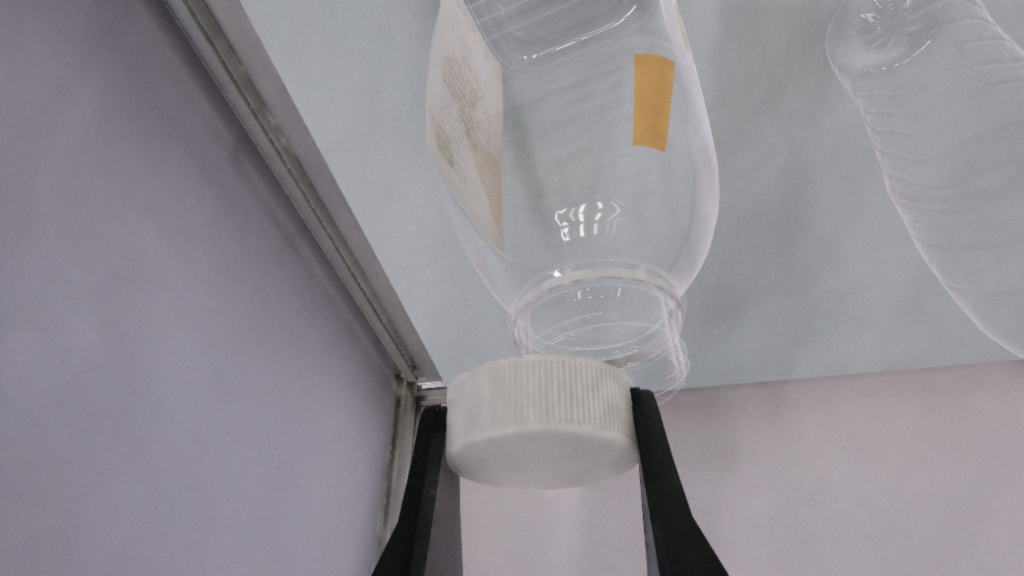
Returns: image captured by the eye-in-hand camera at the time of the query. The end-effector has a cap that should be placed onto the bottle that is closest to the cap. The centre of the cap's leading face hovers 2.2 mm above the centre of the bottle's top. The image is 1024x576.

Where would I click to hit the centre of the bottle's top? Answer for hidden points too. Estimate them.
(603, 385)

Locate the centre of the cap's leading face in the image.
(540, 396)

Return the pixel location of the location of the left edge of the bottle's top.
(523, 391)

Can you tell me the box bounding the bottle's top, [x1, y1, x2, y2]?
[525, 343, 686, 419]

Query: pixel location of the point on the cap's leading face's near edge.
(531, 353)

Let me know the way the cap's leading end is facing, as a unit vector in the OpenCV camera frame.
[-0.01, -0.83, 0.56]

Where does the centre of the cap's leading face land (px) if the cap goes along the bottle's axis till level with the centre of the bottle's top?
(540, 387)

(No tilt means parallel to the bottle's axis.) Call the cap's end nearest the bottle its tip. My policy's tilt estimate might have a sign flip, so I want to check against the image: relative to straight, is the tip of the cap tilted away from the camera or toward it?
The tip is tilted toward the camera.

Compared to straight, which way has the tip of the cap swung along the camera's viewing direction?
Toward the camera

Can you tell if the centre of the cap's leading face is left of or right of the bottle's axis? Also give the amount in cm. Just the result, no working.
left, 1.48 cm

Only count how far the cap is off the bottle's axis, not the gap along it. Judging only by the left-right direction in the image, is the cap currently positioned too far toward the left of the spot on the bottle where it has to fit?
Yes

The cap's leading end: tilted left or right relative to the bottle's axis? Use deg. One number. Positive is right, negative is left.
0.8

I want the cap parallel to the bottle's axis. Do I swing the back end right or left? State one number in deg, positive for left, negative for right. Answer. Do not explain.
-0.8
